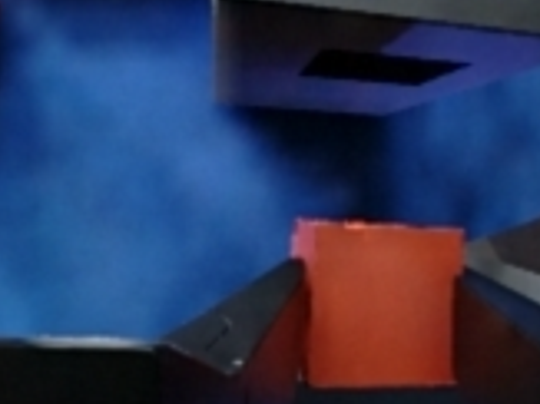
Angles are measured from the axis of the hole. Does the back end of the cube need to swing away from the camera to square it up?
Yes
